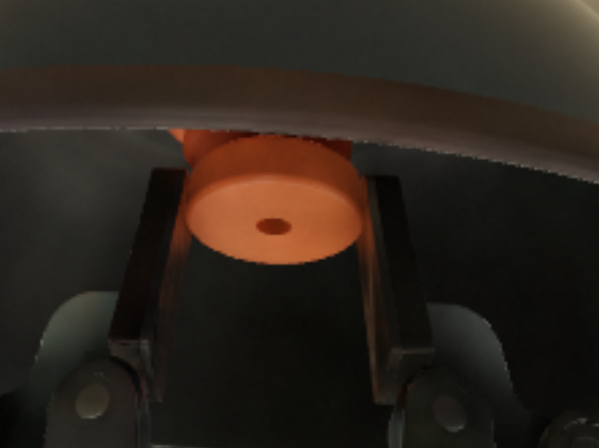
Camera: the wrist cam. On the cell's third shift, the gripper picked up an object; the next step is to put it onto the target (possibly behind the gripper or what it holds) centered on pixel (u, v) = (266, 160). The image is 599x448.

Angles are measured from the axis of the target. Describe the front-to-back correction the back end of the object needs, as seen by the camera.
Leaning away from the camera
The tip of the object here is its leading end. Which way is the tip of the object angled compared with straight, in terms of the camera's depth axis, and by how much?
Away from the camera, 4°
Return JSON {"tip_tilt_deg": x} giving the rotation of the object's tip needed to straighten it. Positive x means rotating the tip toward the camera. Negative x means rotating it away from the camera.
{"tip_tilt_deg": 4}
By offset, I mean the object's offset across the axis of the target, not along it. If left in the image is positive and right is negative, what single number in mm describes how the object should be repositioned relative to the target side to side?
+2 mm
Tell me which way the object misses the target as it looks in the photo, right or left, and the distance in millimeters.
Right, 2 millimeters
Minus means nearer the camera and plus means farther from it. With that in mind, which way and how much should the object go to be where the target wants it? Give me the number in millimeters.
-3 mm
